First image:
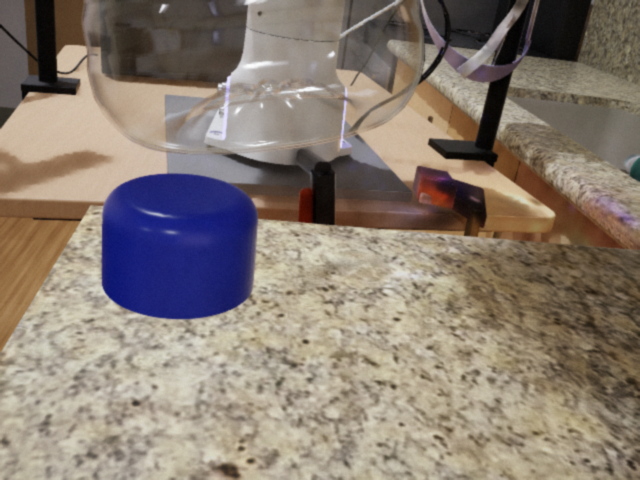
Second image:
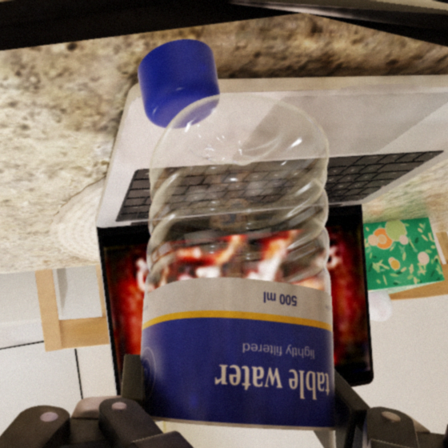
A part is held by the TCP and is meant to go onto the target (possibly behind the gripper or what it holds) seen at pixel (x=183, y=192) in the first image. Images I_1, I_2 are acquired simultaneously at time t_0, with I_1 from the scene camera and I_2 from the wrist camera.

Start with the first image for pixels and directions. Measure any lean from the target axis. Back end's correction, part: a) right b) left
a

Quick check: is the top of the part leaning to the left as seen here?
Yes.

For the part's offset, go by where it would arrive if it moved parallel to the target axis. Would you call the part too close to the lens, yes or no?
No

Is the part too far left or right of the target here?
right

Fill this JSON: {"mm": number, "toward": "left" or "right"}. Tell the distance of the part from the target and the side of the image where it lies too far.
{"mm": 16.1, "toward": "right"}

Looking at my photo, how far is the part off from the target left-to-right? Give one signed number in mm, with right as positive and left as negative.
+16.1 mm
